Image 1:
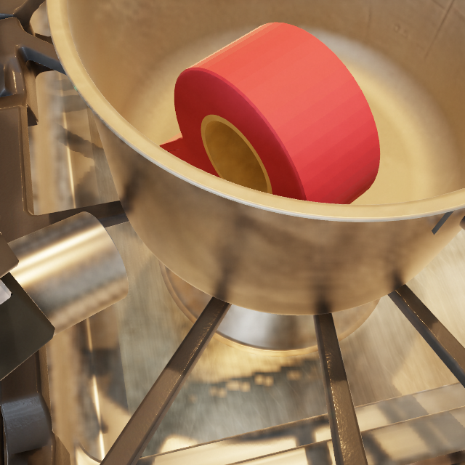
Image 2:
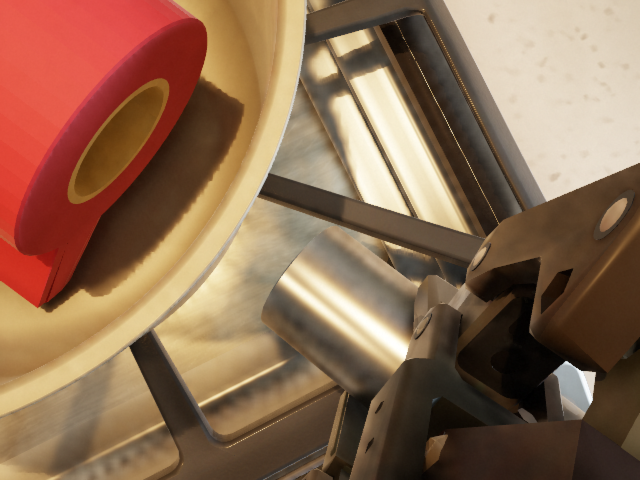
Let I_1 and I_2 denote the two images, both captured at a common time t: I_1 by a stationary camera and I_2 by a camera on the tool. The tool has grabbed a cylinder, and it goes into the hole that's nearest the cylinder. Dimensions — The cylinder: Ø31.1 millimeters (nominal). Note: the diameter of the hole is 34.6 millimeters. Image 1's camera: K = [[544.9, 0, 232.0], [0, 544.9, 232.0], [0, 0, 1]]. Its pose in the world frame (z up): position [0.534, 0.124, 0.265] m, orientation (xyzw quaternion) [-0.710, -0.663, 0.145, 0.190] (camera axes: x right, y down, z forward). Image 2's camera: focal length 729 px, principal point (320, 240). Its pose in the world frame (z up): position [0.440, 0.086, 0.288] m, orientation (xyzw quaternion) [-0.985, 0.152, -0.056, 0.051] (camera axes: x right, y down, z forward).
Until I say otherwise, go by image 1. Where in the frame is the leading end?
(102, 255)
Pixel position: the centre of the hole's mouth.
(235, 163)
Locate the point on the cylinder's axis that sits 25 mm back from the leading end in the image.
(29, 290)
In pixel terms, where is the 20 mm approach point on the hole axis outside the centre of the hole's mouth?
(191, 193)
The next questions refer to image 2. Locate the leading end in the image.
(300, 274)
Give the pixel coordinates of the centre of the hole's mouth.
(120, 142)
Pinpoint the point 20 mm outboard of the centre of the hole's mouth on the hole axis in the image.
(183, 189)
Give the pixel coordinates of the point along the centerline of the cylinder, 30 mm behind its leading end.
(393, 347)
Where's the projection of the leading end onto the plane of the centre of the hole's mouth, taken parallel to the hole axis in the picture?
(122, 140)
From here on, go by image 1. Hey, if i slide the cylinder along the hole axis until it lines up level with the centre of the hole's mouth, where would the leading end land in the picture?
(236, 165)
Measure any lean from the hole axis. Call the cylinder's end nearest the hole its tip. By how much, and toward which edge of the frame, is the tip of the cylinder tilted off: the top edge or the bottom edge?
9° toward the bottom edge
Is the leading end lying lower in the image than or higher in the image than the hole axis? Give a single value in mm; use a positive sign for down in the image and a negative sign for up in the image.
0.6
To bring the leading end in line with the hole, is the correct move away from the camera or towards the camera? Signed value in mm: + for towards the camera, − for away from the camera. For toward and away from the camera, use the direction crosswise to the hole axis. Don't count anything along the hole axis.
0.0
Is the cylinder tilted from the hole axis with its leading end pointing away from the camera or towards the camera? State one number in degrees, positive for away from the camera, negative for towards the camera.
11
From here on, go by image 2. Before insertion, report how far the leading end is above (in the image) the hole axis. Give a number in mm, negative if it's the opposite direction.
0.5
